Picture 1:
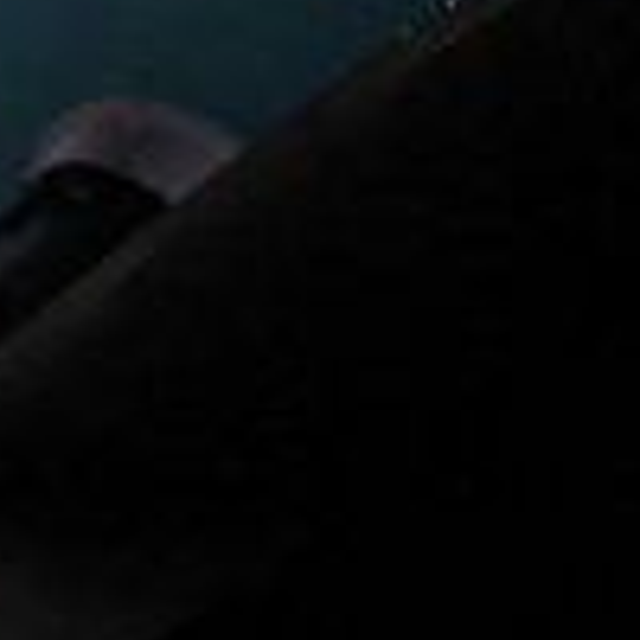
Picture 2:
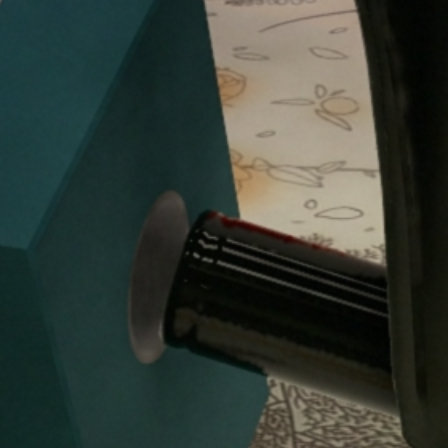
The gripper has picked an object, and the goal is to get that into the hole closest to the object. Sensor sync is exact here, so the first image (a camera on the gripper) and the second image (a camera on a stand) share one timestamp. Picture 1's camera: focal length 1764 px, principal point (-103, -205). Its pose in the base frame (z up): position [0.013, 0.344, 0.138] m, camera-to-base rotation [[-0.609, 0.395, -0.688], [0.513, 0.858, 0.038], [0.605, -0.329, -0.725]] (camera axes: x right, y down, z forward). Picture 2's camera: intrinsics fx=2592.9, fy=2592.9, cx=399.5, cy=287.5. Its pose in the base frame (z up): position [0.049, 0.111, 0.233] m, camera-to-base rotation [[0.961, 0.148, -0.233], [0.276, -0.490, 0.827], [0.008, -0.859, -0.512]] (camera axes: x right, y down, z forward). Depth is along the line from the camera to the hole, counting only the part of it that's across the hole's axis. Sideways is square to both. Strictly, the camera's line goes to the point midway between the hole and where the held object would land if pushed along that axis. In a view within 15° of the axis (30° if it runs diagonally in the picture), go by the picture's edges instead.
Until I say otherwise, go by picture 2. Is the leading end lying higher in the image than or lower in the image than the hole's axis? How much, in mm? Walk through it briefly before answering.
Leading end at (179, 274), hole at (159, 277)
Gap along the axis ≈ 3.2 mm
Pushed straight in, it lands at (156, 271)
Its miss has a component of 5.7 px up in the image
Scale that way ≈ 7.72 px/mm
Offset = 5.7 / 7.72 = 0.7 mm
Answer: 0.7 mm higher

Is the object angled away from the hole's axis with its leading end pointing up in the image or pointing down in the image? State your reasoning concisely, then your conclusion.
Leading end at (179, 274)
20 mm back along its center line: (327, 321)
If it were straight, that would be at (327, 297)
The difference has a component of 23.7 px down in the image
At about 7.82 px/mm, that's 23.7 / 7.82 = 3.0 mm
Its tail end leans asin(3.0 / 20) = 9° that way, so its leading end points up in the image
Answer: Up

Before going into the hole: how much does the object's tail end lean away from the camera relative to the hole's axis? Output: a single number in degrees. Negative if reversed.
13
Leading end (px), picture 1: (166, 274)
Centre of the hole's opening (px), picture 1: (183, 262)
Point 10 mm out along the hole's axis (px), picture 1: (95, 364)
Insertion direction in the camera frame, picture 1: [0.61, -0.39, 0.69]
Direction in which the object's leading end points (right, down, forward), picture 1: [0.68, -0.55, 0.48]
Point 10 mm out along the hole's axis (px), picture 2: (232, 288)
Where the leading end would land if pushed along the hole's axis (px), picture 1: (193, 243)
